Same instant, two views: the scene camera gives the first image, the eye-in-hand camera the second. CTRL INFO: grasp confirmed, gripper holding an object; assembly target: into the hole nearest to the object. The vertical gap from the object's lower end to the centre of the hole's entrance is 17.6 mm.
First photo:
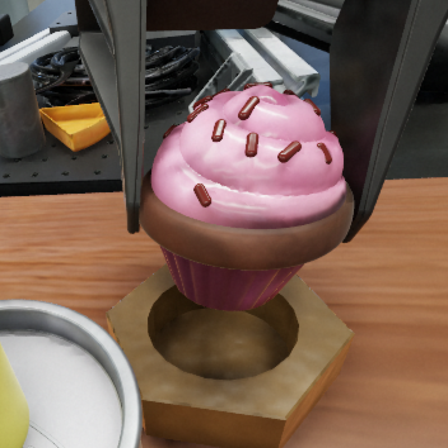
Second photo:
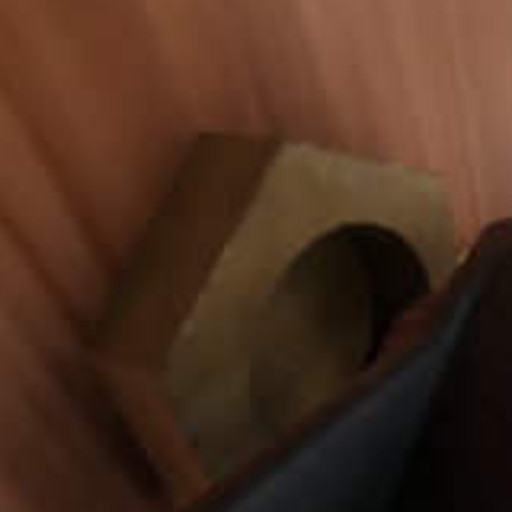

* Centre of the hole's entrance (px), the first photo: [220, 321]
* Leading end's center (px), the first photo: [224, 280]
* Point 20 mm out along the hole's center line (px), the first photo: [223, 273]
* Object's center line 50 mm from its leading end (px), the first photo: [259, 92]
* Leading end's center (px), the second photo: [435, 380]
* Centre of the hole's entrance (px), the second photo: [354, 357]
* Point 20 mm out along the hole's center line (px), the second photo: [447, 387]
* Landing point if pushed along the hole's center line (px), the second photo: [354, 355]
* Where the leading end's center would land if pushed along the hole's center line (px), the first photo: [221, 322]
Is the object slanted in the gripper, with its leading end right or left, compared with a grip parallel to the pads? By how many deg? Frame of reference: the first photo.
Right, 1 degree
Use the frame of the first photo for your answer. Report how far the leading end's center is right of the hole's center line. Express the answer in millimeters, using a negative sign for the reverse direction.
0.4
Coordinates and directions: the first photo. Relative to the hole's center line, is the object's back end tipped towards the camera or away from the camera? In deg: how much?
Away, 5 degrees
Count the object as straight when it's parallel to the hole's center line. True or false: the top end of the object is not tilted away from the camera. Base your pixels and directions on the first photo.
False
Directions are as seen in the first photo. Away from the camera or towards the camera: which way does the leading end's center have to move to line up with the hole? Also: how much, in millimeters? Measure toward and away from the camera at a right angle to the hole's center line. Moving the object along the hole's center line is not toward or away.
Away, 0.2 mm
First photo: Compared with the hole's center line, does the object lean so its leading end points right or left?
Left
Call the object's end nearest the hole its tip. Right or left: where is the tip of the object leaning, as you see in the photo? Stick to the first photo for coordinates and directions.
left
